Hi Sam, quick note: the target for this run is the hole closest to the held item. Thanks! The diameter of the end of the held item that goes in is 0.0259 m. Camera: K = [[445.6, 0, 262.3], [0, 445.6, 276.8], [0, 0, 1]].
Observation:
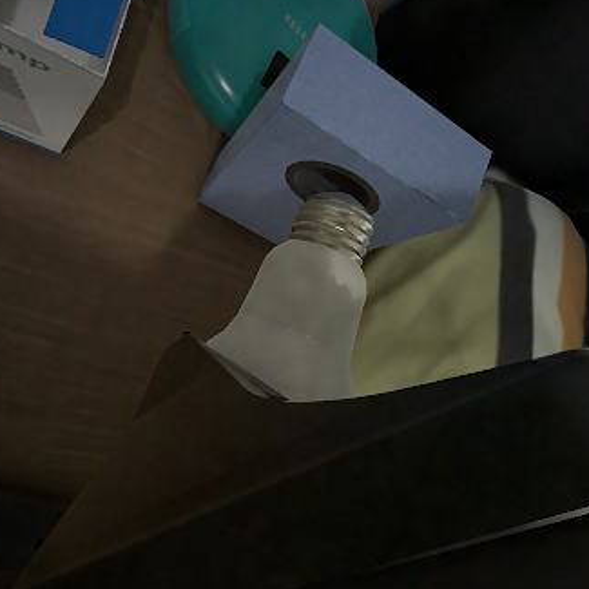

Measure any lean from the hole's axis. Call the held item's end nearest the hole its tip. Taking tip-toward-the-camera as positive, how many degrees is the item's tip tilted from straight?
6 degrees
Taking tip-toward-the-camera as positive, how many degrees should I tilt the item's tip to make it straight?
-6 degrees
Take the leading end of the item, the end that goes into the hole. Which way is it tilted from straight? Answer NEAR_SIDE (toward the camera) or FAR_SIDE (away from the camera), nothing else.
NEAR_SIDE
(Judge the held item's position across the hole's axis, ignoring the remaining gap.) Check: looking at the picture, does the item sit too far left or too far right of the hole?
Too far right
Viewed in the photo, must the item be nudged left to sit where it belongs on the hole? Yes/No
Yes
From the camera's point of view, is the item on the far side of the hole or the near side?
The near side
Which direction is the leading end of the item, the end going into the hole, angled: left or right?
left
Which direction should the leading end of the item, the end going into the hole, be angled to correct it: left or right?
right
